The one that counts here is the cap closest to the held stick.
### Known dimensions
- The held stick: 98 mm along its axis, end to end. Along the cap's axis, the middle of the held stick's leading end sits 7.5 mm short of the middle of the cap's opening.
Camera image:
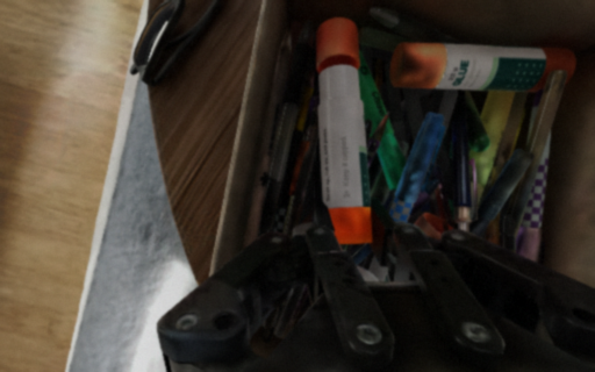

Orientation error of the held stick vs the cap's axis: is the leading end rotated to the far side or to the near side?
near side
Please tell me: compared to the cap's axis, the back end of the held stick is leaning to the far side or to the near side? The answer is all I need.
far side
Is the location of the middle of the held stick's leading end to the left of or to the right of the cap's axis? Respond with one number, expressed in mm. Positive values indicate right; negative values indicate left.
0.0
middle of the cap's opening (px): (338, 67)
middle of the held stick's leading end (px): (338, 75)
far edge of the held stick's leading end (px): (338, 84)
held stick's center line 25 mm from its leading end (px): (340, 115)
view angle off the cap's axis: 56°
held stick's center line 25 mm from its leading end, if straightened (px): (339, 114)
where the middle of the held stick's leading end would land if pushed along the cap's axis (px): (337, 64)
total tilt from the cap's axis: 4°
